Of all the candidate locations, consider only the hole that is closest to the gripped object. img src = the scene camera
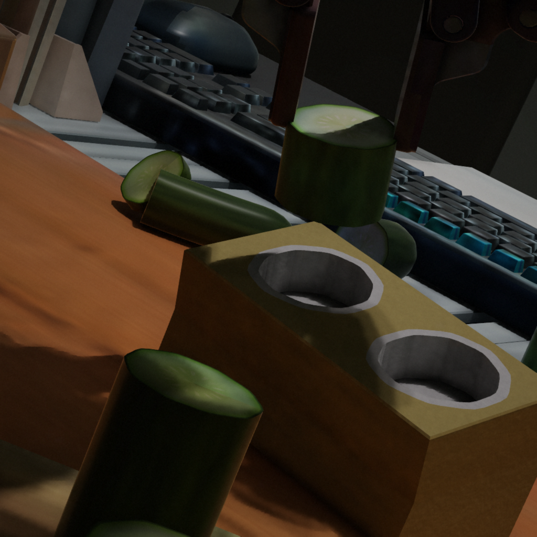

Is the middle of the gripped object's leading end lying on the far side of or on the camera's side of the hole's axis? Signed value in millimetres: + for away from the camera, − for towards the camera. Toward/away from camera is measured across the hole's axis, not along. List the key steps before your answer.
Leading end at (330, 201), hole at (317, 277)
Gap along the axis ≈ 22.7 mm
Pushed straight in, it lands at (316, 273)
Its miss has a component of 4.4 px away from the camera
Scale that way ≈ 1.65 px/mm
Offset = 4.4 / 1.65 = 2.7 mm
Answer: 2.7

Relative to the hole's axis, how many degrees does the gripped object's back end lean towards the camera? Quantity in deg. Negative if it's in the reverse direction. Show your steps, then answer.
If it were straight, the gripped object would be seen about 65° from end-on
It's seen about 66° from end-on
Its back end leans 66 - 65 = 1° away from the camera, so its leading end points towards the camera
Answer: -1

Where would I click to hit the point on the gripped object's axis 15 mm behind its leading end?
(339, 152)

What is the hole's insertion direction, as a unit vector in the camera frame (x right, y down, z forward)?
[-0.16, 0.87, 0.47]

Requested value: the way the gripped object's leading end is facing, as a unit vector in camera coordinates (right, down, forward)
[-0.15, 0.88, 0.45]

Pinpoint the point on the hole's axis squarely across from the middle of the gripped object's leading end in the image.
(331, 206)

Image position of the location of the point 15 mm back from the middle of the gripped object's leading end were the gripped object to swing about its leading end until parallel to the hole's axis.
(340, 152)
